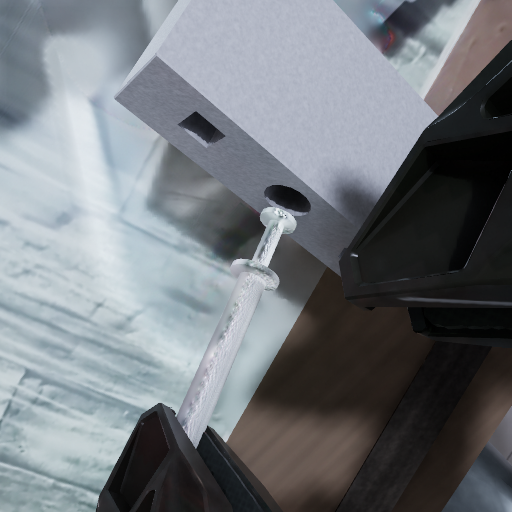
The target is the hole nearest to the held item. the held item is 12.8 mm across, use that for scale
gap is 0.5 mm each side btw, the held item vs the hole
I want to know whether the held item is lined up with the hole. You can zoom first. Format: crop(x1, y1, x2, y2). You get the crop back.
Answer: crop(50, 80, 360, 390)
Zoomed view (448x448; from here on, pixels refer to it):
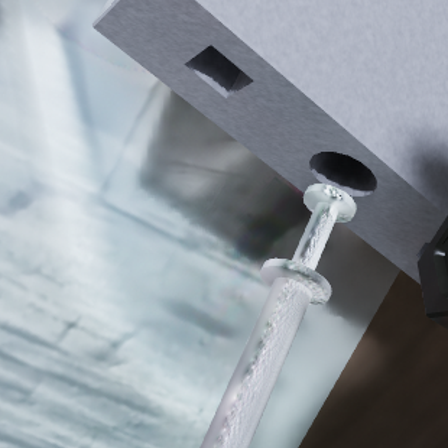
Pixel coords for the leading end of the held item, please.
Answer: (331, 200)
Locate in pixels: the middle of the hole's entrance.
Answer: (342, 174)
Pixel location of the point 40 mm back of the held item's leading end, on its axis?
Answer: (246, 396)
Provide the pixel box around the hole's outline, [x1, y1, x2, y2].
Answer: [309, 151, 376, 196]
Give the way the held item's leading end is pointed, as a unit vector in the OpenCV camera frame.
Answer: [0.36, -0.83, 0.43]
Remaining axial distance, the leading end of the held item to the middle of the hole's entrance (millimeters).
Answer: 8.4 mm
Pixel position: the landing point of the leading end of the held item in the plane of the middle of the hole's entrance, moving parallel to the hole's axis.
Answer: (346, 164)
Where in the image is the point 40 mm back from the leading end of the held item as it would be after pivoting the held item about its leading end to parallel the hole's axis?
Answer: (245, 396)
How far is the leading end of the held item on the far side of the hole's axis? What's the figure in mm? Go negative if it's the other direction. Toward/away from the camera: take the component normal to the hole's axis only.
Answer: -3.9
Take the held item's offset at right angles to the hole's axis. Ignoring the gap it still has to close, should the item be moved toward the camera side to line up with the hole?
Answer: No
